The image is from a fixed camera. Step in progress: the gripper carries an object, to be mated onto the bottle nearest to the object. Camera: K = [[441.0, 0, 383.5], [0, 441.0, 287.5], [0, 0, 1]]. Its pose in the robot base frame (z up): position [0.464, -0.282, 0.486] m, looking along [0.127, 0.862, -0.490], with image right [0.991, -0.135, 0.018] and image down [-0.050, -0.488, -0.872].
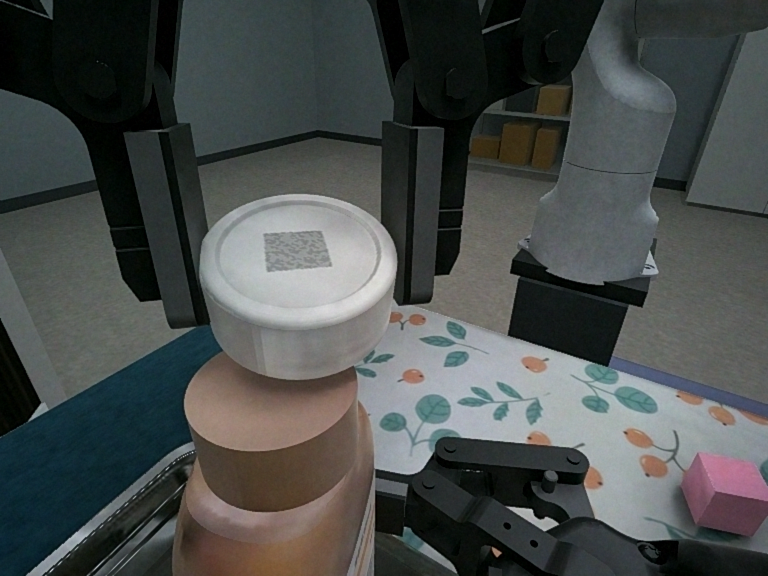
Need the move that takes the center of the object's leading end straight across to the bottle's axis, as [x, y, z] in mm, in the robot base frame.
[-6.9, -13.8, 0.0]

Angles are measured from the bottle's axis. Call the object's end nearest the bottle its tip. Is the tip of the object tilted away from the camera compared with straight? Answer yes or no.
yes

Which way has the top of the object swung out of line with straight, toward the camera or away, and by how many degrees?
Toward the camera, 17°

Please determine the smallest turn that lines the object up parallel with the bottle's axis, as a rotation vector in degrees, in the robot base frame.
[-17, -2, 0]

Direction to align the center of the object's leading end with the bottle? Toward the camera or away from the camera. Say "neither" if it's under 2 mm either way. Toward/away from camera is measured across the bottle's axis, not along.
toward

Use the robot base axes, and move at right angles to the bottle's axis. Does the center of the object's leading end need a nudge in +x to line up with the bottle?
no

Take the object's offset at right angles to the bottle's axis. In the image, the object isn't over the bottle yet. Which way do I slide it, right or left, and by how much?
Left, 8 mm

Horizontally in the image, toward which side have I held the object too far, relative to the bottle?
The right.
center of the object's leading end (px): (303, 305)
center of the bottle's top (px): (273, 383)
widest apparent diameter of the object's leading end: 180 px
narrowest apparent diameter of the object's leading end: 133 px
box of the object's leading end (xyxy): [210, 247, 390, 381]
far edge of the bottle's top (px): (271, 335)
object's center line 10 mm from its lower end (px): (301, 275)
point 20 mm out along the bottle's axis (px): (263, 305)
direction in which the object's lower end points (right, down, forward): [-0.10, 0.69, 0.71]
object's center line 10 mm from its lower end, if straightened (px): (300, 267)
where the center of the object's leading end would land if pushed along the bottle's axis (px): (306, 343)
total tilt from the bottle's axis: 17 deg
